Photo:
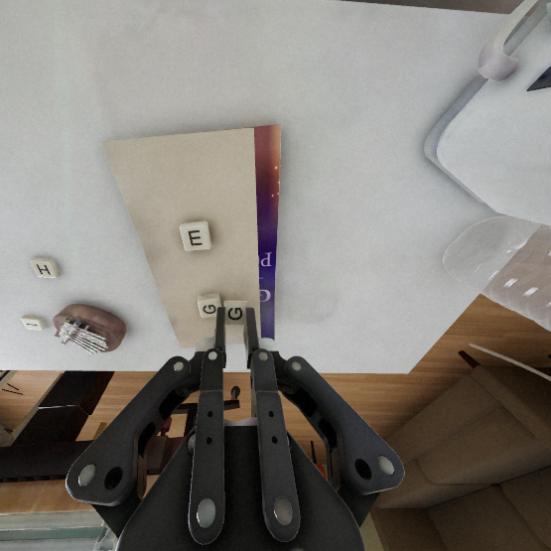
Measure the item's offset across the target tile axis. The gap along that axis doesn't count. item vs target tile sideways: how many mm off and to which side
22.1 mm, right
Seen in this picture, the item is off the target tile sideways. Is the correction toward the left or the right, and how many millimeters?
Toward the left, 22.1 mm
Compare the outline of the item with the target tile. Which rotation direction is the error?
Clockwise
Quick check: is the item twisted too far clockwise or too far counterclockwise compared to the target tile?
clockwise
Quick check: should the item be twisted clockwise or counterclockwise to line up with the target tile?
counterclockwise
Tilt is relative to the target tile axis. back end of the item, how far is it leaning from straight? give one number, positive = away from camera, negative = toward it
-25°
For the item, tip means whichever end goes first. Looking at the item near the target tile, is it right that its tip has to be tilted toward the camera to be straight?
Yes
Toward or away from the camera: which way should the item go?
Away from the camera
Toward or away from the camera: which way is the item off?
Toward the camera
